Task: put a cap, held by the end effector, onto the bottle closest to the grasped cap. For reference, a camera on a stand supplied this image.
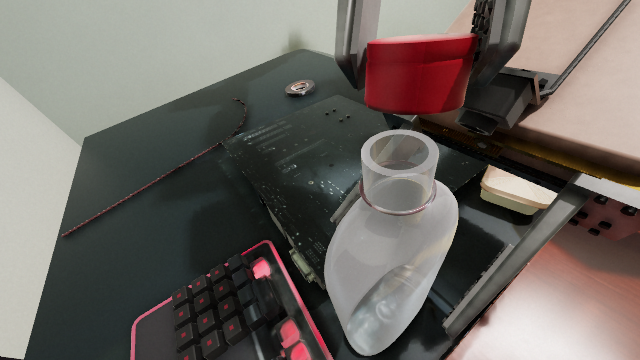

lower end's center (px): (410, 100)
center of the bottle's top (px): (398, 150)
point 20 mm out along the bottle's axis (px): (401, 94)
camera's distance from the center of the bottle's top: 8.3 cm
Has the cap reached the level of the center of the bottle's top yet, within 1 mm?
no
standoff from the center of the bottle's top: 12.2 mm
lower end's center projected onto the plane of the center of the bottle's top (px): (407, 131)
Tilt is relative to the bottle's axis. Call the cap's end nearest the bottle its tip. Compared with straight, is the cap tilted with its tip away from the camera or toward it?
It's tilted with its tip toward the camera.
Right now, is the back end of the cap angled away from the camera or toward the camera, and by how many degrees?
Away from the camera, 13 degrees
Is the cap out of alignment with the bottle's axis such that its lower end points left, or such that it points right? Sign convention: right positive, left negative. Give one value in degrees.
-3
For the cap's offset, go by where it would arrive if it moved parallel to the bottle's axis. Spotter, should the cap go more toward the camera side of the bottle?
Yes
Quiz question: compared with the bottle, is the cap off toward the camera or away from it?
Away from it
